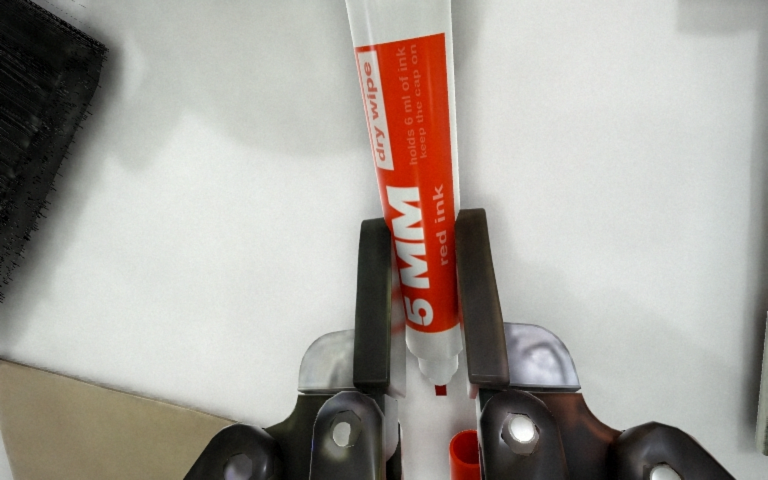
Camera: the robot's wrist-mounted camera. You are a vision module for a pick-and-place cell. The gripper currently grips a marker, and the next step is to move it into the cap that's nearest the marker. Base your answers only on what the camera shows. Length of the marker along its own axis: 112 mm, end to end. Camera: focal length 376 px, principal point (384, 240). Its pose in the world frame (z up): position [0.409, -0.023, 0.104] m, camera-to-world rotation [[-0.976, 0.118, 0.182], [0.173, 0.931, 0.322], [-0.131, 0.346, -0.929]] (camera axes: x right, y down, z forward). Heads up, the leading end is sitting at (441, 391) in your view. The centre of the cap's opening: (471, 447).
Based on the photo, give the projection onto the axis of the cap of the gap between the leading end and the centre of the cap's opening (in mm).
25.8
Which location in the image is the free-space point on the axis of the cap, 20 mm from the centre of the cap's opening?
(465, 399)
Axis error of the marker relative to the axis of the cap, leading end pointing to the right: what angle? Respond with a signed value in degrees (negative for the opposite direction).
-2
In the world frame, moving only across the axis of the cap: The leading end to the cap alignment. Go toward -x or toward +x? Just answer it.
-x
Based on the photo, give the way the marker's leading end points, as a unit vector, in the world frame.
[0.04, 0.98, -0.17]
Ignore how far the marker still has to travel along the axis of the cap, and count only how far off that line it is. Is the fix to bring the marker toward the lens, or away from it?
Away from the lens, 2.3 mm.
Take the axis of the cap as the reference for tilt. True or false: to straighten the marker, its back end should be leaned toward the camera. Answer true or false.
false
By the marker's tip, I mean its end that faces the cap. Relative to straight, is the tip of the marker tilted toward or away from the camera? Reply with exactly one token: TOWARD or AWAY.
AWAY
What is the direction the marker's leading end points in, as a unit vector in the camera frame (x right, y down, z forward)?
[0.15, 0.86, 0.48]
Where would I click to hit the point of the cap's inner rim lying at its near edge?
(474, 464)
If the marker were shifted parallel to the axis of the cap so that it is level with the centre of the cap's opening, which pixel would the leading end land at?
(451, 455)
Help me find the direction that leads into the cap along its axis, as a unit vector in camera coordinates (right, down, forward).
[0.17, 0.93, 0.32]
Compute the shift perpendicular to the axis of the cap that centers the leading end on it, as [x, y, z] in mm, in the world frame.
[-6.7, 0.0, -2.7]
